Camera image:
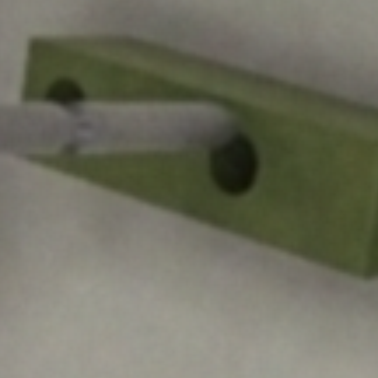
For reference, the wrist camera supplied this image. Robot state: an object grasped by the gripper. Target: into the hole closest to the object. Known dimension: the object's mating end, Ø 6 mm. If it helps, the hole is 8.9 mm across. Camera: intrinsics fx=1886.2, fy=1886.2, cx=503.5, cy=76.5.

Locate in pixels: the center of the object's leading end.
x=230, y=126

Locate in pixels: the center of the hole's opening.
x=233, y=163

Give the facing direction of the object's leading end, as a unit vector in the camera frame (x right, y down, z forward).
[0.49, 0.01, 0.87]

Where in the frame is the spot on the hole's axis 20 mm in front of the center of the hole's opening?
x=126, y=172

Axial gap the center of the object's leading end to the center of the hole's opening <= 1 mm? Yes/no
yes

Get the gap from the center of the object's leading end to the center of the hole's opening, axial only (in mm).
0.5 mm

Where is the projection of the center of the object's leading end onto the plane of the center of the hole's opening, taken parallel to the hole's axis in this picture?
x=233, y=125

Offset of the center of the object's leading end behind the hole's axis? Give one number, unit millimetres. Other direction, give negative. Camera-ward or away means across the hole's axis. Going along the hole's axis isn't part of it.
-0.4

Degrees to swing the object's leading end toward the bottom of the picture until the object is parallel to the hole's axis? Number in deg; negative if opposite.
-2

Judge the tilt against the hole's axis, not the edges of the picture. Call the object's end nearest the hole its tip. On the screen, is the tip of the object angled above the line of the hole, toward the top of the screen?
No

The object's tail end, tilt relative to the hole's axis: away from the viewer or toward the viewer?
toward

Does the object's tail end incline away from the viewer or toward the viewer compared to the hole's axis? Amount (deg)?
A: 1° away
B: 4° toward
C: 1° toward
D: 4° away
B

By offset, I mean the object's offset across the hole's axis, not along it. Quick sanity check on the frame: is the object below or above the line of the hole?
Above
